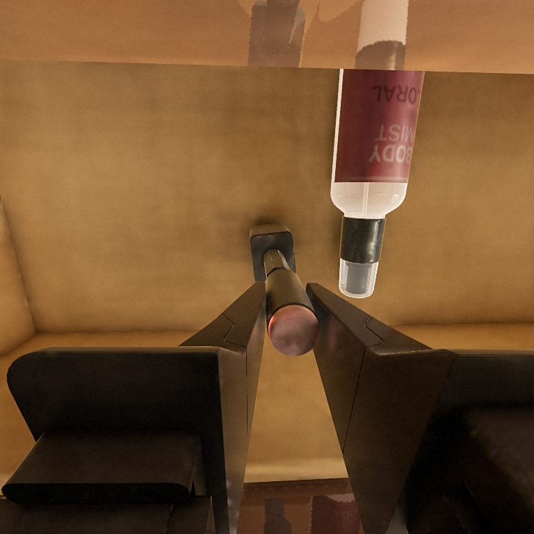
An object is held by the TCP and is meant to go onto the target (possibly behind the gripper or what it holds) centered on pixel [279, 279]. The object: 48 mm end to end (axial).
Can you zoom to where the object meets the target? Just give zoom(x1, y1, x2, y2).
zoom(220, 260, 330, 370)
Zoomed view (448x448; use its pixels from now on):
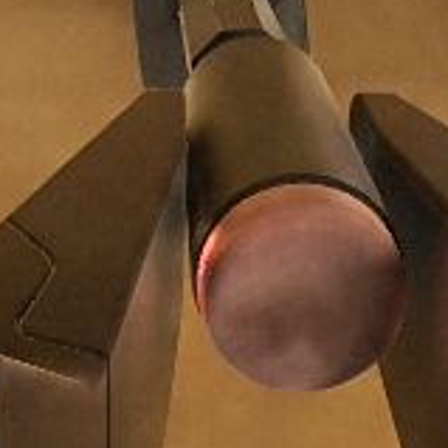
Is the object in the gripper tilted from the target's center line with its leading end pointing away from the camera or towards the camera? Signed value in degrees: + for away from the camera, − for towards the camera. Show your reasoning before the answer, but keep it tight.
If it were straight, the object would be seen about 21° from end-on
It's seen about 18° from end-on
Its tail end leans 21 - 18 = 3° towards the camera, so its leading end points away from the camera
Answer: 3
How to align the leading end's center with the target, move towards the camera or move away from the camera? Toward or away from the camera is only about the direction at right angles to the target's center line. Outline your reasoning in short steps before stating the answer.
Leading end at (255, 109), target at (242, 78)
Gap along the axis ≈ 4.8 mm
Pushed straight on, it lands at (251, 95)
Its miss has a component of 18.3 px away from the camera
Scale that way ≈ 8.03 px/mm
Offset = 18.3 / 8.03 = 2.3 mm
Answer: towards
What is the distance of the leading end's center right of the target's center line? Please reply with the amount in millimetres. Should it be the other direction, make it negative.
0.4
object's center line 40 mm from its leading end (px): (294, 261)
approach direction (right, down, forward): [-0.05, -0.27, 0.96]
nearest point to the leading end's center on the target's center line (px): (246, 92)
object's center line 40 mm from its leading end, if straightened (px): (310, 285)
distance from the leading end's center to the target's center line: 2.3 mm
